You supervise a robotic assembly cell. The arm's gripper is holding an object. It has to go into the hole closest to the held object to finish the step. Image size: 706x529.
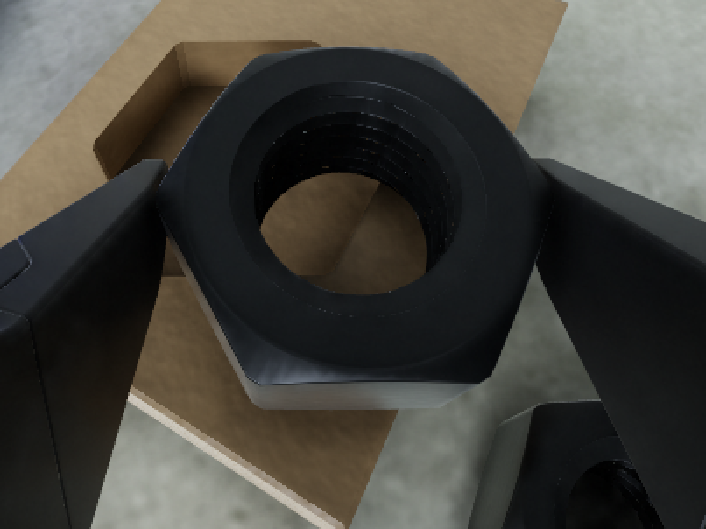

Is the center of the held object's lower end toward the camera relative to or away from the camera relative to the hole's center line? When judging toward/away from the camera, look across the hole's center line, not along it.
Toward
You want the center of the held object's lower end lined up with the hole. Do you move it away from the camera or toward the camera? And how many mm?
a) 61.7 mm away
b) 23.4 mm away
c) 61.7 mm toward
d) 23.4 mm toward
b
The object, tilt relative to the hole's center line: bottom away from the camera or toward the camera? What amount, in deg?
Away, 2 deg
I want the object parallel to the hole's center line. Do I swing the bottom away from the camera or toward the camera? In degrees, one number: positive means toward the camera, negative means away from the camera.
2
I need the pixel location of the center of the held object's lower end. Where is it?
(339, 253)
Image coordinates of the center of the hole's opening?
(245, 144)
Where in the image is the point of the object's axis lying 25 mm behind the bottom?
(353, 198)
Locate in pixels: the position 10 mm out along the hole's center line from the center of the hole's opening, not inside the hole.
(243, 119)
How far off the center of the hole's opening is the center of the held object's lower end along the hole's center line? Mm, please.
1.7 mm
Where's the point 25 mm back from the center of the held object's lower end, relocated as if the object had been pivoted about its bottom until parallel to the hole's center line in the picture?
(353, 194)
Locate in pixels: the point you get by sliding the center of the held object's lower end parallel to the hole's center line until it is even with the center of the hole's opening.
(338, 256)
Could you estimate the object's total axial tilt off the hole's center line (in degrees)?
2 deg
